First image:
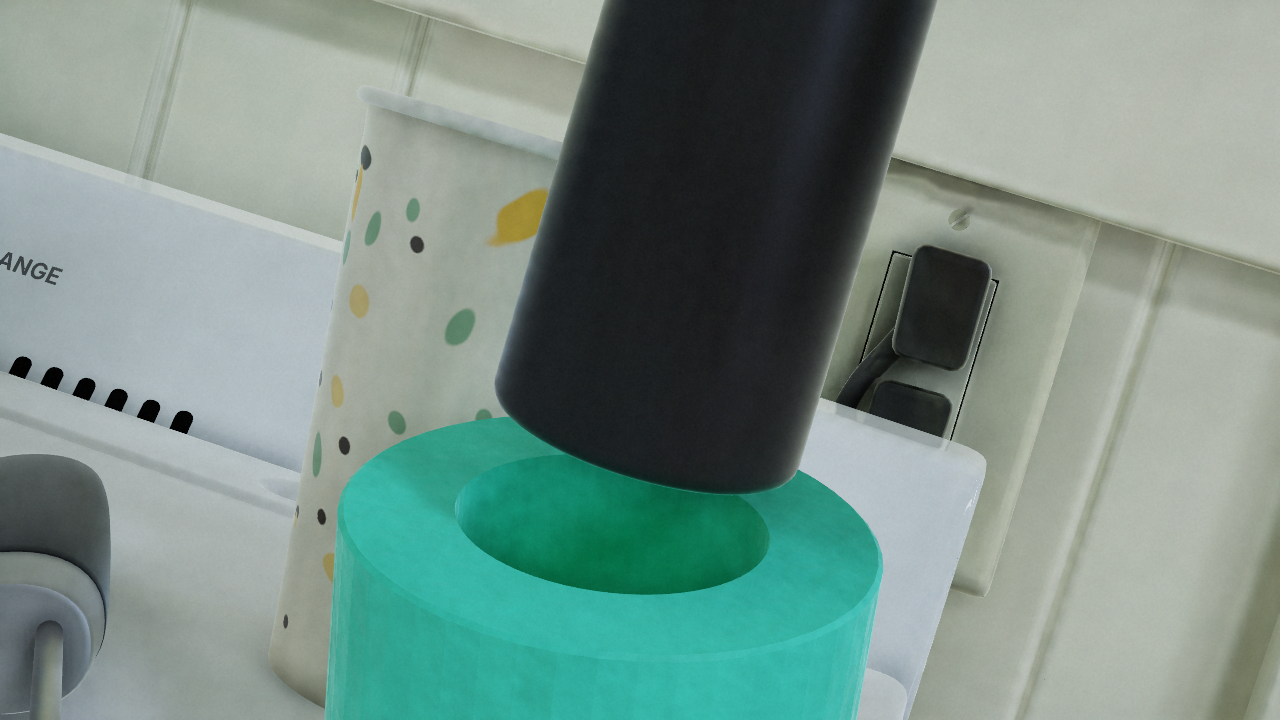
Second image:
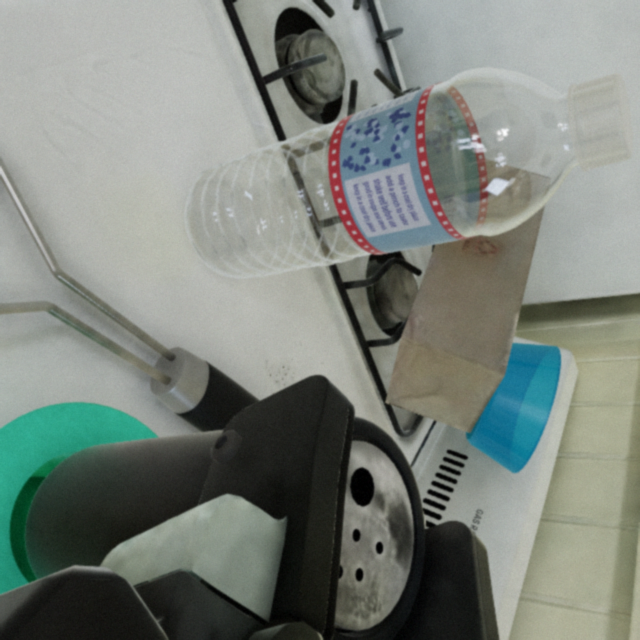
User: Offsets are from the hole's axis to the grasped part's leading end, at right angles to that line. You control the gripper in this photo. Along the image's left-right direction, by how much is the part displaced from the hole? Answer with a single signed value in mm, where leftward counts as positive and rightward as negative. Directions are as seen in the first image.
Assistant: -2.6 mm
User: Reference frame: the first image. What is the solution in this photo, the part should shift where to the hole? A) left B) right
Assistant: A
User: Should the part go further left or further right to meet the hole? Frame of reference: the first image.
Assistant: left
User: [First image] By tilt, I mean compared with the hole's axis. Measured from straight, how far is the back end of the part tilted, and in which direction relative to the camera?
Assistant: 5.2°, away from the camera
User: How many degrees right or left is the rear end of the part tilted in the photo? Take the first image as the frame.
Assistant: 8.9° right.
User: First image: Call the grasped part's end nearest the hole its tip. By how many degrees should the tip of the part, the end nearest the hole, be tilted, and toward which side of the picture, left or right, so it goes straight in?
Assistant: 8.9° to the right
